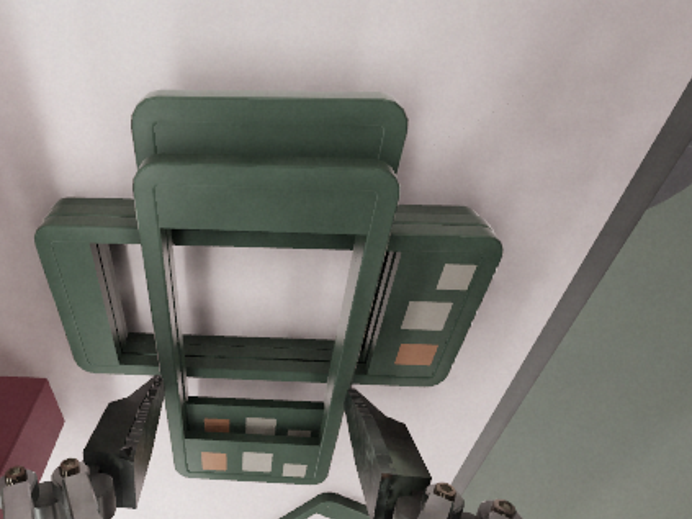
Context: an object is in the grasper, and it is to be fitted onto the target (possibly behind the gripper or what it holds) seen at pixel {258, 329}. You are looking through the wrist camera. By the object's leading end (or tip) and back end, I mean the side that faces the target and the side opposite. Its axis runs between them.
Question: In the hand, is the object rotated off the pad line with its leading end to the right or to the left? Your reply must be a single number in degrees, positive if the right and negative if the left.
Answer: 0
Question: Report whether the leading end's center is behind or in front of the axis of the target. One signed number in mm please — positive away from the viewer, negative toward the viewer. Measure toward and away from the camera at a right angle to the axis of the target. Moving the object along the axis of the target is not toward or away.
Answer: +15.3
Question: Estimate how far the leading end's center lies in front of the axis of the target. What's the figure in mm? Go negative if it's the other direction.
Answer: -15.3
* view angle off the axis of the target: 42°
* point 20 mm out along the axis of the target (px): (257, 367)
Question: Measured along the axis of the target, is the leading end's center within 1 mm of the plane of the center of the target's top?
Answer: yes
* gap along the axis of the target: 1.0 mm
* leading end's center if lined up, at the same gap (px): (258, 331)
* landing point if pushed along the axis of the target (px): (256, 357)
